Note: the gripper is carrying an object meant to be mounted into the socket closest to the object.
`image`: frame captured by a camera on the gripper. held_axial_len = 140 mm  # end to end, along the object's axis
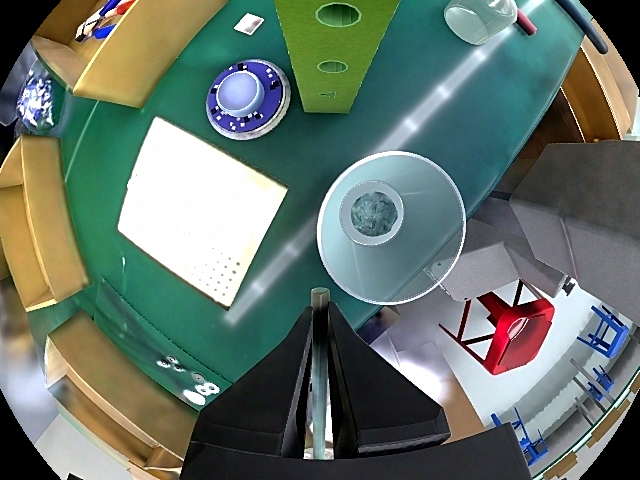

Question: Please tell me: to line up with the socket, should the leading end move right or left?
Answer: right

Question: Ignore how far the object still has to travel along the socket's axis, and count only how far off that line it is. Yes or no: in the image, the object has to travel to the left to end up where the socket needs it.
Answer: No

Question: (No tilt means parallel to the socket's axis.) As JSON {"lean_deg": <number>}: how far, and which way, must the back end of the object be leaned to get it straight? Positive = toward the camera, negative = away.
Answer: {"lean_deg": -7}

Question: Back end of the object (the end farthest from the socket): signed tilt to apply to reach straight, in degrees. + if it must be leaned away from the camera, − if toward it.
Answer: 7°

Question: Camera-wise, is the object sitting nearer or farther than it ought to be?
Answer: farther

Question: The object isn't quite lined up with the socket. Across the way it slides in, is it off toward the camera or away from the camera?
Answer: away
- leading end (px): x=320, y=289
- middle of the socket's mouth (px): x=332, y=67
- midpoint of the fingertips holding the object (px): x=320, y=313
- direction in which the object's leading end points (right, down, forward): [0.01, -0.99, -0.14]
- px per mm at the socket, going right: 2.6
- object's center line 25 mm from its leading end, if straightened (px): x=319, y=333
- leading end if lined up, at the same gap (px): x=326, y=295
